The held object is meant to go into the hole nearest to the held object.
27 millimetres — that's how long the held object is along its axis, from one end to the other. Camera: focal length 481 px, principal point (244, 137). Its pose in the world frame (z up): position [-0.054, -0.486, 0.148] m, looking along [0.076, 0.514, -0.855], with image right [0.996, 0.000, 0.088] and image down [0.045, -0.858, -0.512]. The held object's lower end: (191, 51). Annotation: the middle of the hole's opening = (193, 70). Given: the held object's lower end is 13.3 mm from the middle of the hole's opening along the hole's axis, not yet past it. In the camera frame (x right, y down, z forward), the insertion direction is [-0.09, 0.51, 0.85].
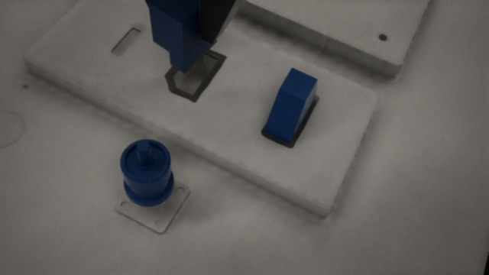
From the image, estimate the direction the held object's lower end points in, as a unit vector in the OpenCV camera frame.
[-0.08, 0.47, 0.88]
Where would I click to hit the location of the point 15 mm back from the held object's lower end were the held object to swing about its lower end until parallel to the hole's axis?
(191, 17)
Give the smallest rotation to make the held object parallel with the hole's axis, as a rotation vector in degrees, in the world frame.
[-3, 0, 0]
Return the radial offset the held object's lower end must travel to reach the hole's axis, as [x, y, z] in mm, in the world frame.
[0.4, 2.7, 0.0]
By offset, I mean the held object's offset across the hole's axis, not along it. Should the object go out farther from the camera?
Yes
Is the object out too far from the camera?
No
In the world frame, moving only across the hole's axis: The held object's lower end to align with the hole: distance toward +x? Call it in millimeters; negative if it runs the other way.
0
